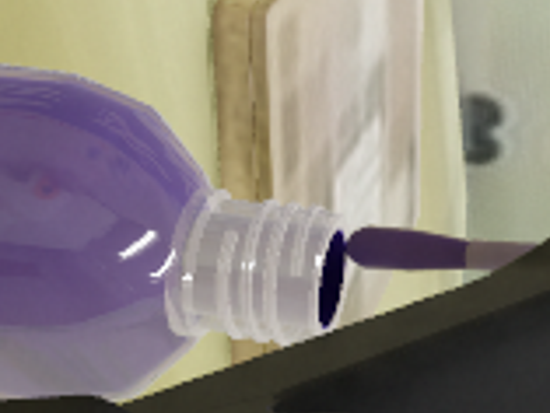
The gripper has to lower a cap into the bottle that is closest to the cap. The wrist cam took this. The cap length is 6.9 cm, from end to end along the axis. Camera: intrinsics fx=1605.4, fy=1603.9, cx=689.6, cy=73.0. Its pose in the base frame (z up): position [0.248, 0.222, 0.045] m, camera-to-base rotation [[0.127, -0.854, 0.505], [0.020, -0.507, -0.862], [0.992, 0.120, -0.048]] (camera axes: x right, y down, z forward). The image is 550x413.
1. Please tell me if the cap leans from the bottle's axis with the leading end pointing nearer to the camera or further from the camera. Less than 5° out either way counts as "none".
Further

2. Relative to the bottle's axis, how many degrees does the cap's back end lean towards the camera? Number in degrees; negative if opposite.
+22

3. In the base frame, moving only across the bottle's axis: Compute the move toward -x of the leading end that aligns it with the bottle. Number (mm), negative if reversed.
+2.2

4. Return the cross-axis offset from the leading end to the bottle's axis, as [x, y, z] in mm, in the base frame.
[-2.2, -3.0, 0.0]

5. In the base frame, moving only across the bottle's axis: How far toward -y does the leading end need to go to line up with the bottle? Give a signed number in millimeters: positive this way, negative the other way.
+3.0

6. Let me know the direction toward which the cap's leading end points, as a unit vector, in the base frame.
[0.11, -0.37, -0.92]

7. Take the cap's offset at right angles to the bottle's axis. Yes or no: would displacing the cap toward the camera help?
No

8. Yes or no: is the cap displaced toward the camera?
Yes
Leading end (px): x=355, y=246
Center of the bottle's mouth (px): x=333, y=278
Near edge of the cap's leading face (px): x=341, y=244
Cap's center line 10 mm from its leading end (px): x=449, y=253
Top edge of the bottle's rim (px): x=341, y=229
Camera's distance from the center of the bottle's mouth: 15.1 cm
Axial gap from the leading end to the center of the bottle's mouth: 2.0 mm
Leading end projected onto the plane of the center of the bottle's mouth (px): x=333, y=243
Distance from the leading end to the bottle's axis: 3.7 mm
